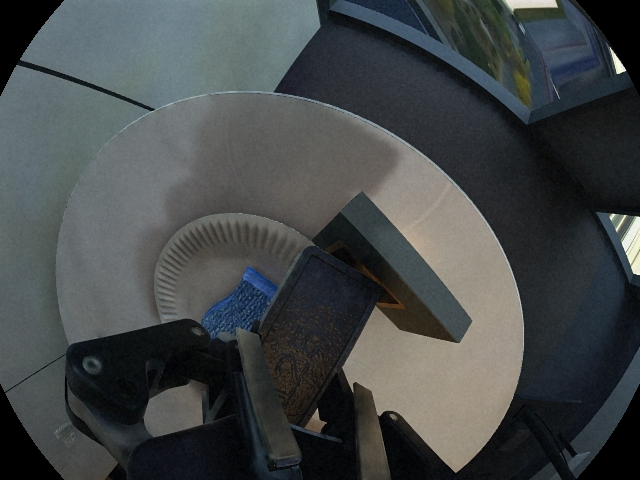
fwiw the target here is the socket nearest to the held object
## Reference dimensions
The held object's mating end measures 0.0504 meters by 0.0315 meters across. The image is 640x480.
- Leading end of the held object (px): [340, 266]
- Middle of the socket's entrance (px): [363, 277]
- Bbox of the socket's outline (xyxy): [329, 246, 400, 304]
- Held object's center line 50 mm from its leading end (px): [300, 340]
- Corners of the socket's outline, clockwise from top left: [329, 253], [344, 246], [400, 304], [377, 302]
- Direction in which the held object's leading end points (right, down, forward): [0.48, -0.84, 0.25]
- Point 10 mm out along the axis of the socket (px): [353, 289]
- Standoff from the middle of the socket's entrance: 8.3 mm
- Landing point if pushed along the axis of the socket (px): [349, 257]

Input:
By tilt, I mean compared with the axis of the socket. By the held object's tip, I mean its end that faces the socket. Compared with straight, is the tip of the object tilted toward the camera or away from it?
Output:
The tip is tilted 6° toward the camera.

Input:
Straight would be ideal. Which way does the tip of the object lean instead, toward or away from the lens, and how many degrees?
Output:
Toward the lens, 6°

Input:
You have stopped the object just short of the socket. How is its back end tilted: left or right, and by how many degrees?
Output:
Right, 15°

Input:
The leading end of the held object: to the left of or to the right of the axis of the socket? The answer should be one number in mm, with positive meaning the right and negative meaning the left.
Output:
-15.2

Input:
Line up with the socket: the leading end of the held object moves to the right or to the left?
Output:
Right

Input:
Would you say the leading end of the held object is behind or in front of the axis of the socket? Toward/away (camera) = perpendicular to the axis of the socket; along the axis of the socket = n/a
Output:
In front

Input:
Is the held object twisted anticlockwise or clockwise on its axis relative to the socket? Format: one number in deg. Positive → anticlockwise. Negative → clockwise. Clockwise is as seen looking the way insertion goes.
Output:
0
